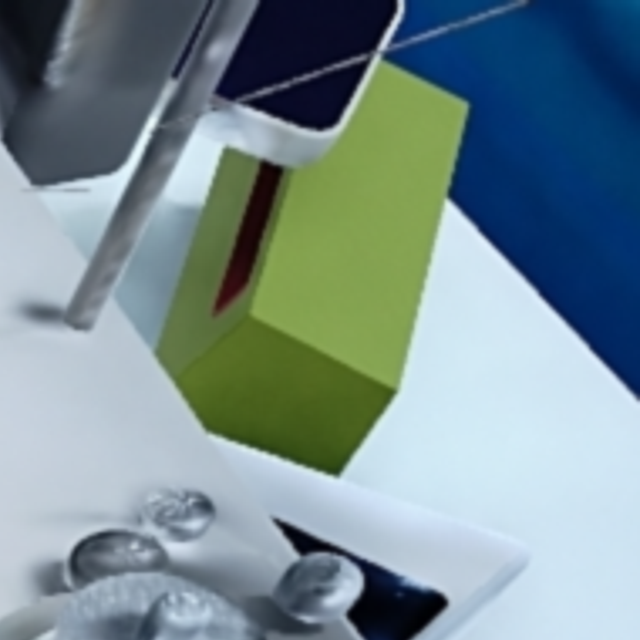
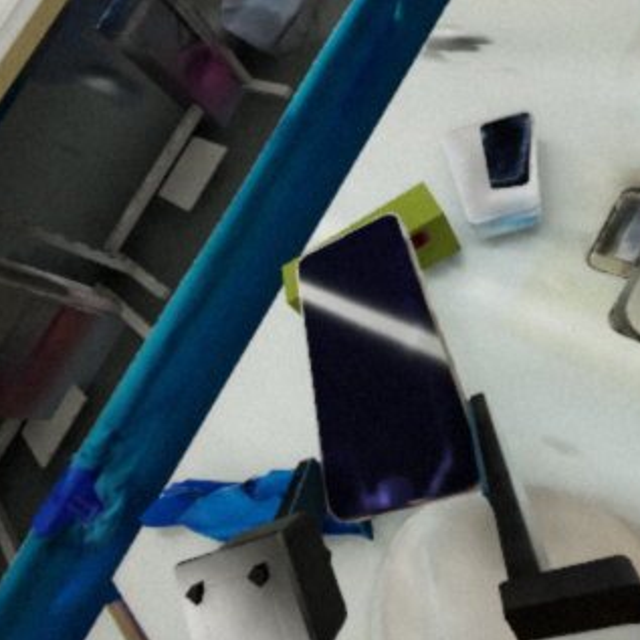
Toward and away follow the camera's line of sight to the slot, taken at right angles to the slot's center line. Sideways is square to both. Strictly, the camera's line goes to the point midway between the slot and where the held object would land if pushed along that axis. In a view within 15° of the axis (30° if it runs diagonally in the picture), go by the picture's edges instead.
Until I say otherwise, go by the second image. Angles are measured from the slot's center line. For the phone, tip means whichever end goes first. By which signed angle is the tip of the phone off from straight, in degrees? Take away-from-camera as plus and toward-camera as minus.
-10.3°

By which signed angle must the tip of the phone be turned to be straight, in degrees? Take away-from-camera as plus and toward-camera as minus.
+10.3°

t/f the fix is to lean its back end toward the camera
true

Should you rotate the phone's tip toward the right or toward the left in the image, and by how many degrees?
Toward the left, 4.1°

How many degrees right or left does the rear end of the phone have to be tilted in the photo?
4.1° right.

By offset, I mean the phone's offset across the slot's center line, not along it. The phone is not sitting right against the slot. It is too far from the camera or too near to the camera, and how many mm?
Too near to the camera, by 35 mm.

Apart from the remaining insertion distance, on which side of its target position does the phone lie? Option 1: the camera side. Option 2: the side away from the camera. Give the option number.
1

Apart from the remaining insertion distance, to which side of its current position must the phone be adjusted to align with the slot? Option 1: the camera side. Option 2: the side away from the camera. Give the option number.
2

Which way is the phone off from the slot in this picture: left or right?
left
